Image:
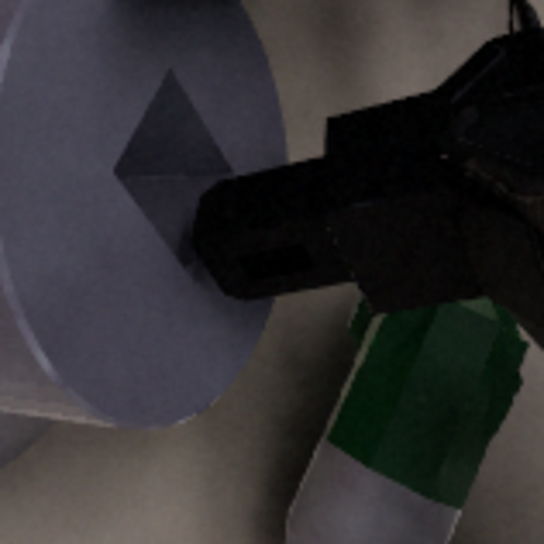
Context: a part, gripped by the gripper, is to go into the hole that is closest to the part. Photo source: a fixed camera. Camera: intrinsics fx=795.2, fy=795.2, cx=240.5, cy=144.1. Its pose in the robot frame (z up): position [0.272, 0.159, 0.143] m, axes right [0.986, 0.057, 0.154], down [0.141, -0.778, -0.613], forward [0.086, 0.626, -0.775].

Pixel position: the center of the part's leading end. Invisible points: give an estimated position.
[210, 245]
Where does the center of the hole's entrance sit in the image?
[180, 172]
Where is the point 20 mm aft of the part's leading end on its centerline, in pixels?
[364, 212]
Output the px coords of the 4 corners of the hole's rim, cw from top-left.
[170, 67], [234, 172], [190, 276], [112, 171]
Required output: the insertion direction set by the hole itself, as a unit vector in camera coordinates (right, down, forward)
[-0.86, 0.07, 0.50]
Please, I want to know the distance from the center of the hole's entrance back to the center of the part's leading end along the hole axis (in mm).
1.7
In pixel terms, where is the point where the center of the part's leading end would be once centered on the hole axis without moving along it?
[191, 171]
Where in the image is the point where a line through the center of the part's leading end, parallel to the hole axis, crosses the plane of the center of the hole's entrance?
[199, 245]
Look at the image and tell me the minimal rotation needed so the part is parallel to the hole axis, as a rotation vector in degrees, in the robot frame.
[7, -2, -11]
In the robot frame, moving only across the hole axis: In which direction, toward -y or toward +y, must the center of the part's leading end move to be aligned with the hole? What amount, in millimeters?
5.5 mm +y
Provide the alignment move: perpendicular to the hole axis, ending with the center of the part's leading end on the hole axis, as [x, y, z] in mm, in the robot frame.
[-3.8, 5.5, 7.4]
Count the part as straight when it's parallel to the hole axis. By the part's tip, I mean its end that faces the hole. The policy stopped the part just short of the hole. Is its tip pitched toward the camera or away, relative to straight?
Its tip is pitched toward the camera.
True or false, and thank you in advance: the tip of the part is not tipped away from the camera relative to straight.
True
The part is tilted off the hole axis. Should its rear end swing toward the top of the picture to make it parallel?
No
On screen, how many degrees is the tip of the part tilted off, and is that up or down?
10.3°, down
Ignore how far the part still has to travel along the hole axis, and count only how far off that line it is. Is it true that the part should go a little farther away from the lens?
No
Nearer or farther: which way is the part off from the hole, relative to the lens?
Farther
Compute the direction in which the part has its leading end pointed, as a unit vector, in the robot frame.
[-0.83, -0.02, -0.55]
